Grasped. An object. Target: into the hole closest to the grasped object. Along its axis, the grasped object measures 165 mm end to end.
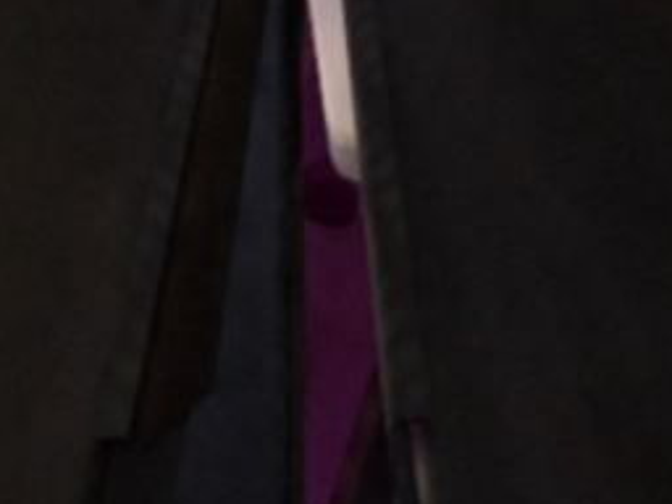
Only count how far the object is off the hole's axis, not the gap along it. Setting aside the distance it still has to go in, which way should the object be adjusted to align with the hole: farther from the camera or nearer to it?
Nearer

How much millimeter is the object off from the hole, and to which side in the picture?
2.8 mm to the right
